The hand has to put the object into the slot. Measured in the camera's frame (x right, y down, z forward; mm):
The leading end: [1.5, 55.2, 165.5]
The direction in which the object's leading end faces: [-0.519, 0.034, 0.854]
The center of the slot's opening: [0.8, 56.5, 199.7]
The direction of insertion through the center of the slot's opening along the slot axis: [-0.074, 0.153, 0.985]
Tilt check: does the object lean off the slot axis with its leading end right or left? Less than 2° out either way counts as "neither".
left

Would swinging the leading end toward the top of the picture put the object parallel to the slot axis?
no

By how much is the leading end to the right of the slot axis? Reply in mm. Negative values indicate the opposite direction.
-2

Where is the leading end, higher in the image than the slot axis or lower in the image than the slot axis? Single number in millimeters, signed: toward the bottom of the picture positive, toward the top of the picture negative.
4
